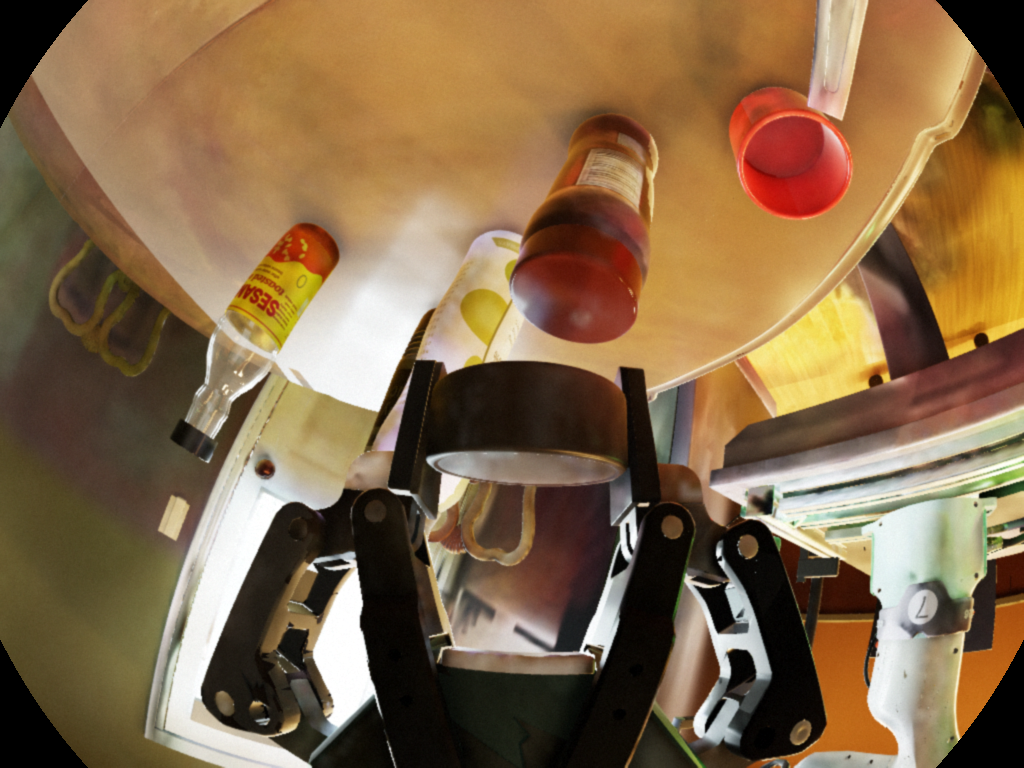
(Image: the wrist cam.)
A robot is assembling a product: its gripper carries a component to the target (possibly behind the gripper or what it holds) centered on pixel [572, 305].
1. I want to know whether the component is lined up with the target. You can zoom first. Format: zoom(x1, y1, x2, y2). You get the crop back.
zoom(410, 200, 730, 520)
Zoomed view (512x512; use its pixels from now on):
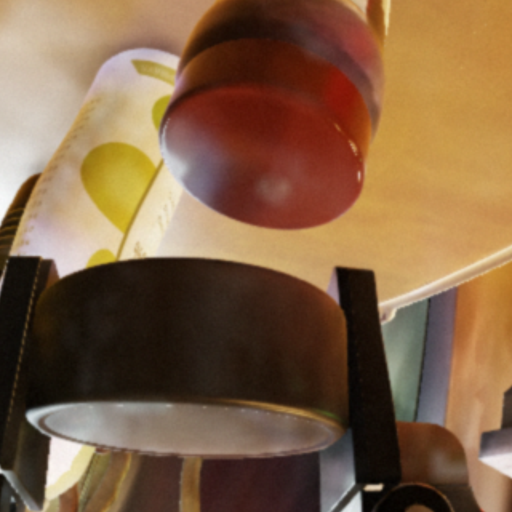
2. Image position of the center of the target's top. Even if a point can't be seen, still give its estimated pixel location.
(259, 168)
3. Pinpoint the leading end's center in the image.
(191, 321)
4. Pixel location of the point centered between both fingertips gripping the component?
(193, 284)
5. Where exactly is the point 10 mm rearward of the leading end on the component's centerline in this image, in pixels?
(188, 381)
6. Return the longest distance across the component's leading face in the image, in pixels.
308
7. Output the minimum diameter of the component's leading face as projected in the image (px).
110
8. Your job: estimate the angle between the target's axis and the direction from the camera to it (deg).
49
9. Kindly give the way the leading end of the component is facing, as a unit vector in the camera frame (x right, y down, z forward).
[0.05, -0.93, 0.38]
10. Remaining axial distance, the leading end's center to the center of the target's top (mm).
35 mm
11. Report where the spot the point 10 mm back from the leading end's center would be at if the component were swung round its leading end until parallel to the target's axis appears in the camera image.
(173, 376)
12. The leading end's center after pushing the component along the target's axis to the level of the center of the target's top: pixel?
(241, 162)
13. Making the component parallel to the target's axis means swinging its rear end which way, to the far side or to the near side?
near side
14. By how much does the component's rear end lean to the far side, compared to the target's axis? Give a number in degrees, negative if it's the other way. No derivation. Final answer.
5
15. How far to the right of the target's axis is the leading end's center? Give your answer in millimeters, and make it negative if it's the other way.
-4
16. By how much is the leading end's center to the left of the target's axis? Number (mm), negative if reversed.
4
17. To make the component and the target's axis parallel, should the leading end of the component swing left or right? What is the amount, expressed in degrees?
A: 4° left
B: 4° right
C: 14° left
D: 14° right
D
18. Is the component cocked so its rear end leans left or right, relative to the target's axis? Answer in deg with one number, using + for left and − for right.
-14
